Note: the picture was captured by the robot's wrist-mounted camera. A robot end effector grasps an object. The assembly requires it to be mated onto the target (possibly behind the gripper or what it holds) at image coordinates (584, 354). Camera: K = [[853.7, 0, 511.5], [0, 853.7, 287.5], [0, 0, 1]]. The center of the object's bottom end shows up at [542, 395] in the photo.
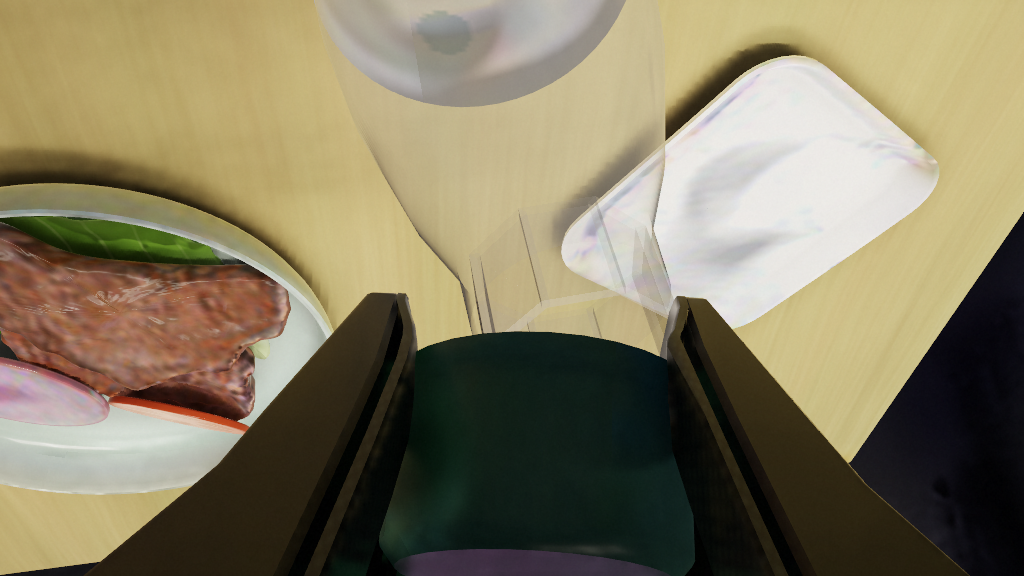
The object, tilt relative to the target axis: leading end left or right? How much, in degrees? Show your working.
Leading end at [542, 395]
10 mm back along its center line: [538, 488]
If it were straight, that would be at [562, 479]
The difference has a component of 26.2 px left
At about 10.01 px/mm, that's 26.2 / 10.01 = 2.6 mm
Its back end leans asin(2.6 / 10) = 15° that way, so its leading end points right
=> right, 15°
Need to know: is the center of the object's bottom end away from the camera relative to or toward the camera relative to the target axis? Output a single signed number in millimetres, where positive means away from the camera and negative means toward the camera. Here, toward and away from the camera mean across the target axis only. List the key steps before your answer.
Leading end at [542, 395], target at [584, 354]
Gap along the axis ≈ 10.4 mm
Pushed straight on, it lands at [525, 319]
Its miss has a component of 47.9 px toward the camera
Scale that way ≈ 4.96 px/mm
Offset = 47.9 / 4.96 = 9.7 mm
=> -9.7
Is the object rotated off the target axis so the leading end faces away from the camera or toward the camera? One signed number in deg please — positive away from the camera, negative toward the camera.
-10
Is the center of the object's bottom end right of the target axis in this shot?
no
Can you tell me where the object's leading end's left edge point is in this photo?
[397, 394]
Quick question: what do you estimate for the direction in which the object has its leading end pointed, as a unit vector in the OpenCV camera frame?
[0.06, -0.88, 0.47]
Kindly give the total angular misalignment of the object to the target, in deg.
18°
